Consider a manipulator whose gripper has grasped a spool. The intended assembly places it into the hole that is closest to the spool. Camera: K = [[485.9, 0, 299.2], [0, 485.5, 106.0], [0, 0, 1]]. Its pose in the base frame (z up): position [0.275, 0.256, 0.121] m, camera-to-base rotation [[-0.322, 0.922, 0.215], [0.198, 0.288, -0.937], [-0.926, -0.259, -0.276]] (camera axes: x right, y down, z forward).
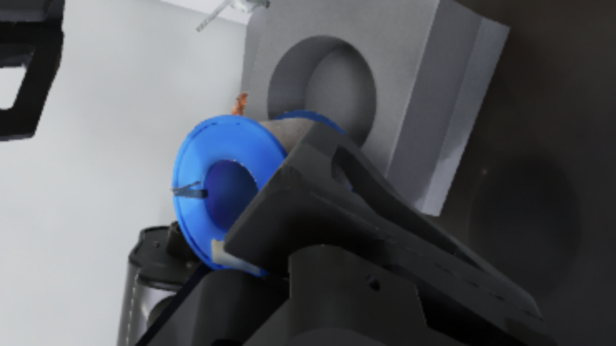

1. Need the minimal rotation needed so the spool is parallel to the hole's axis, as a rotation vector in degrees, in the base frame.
[5, -2, 2]
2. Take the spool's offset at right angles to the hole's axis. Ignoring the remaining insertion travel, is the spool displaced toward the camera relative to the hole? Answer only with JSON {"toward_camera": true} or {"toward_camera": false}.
{"toward_camera": false}
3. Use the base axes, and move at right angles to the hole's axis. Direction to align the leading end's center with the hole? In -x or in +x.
-x
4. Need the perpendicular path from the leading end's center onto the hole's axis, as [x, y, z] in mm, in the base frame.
[-25.9, -5.7, 4.5]
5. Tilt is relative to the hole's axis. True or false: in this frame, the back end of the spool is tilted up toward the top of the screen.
False
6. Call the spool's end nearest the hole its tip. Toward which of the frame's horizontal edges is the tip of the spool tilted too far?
Toward the top edge
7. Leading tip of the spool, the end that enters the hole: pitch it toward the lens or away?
Toward the lens
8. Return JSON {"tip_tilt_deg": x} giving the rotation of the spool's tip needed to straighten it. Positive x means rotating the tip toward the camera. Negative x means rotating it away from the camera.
{"tip_tilt_deg": 3}
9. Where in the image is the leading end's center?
(304, 173)
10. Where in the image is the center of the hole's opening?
(317, 101)
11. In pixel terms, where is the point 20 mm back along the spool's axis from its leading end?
(272, 184)
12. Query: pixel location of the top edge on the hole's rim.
(314, 36)
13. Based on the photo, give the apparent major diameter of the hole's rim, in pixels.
133
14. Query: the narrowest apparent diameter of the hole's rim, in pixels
109
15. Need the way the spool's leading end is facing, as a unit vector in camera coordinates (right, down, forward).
[0.55, -0.05, 0.83]
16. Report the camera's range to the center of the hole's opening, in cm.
18.0 cm
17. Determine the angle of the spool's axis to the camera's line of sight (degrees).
34
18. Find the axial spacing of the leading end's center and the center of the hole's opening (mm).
2.9
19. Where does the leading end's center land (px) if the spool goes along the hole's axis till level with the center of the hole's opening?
(309, 173)
